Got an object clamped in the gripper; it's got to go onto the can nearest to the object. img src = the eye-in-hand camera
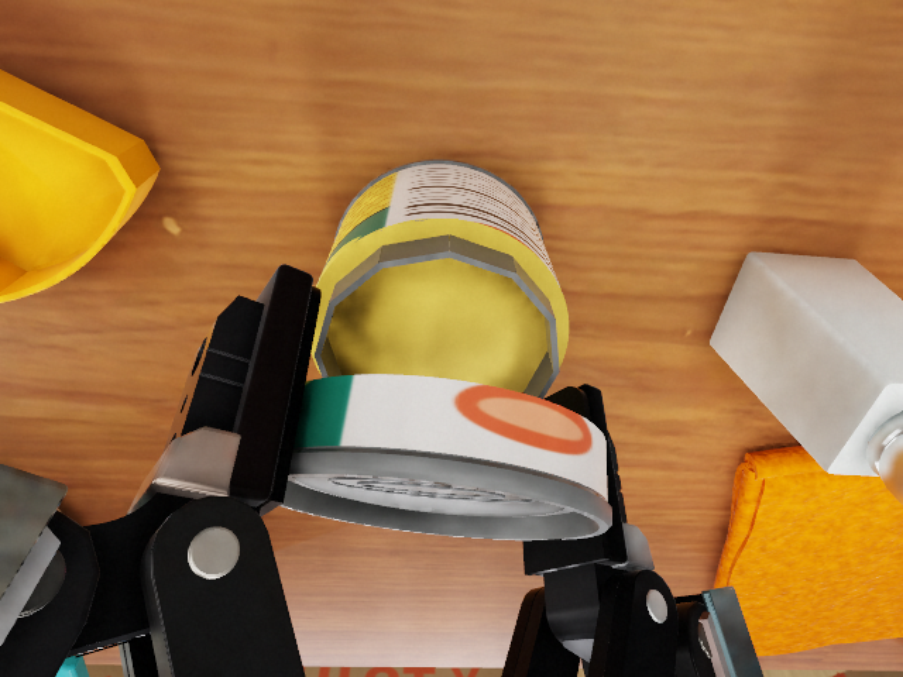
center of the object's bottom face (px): (435, 438)
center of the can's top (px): (438, 363)
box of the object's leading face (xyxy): [268, 374, 605, 476]
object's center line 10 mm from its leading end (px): (429, 491)
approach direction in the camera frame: [-0.01, -0.56, 0.83]
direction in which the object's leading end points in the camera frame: [0.10, -0.89, 0.44]
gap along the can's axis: 23.5 mm
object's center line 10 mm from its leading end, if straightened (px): (435, 478)
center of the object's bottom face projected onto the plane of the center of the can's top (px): (436, 364)

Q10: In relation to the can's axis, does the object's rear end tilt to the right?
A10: no

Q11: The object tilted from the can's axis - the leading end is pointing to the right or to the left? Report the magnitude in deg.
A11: 5.8° right

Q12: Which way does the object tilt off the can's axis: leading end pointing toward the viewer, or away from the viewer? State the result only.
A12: toward

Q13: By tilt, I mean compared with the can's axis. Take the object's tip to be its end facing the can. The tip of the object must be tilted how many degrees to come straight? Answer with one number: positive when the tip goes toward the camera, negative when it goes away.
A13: -30.0°
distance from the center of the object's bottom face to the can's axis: 0.5 mm
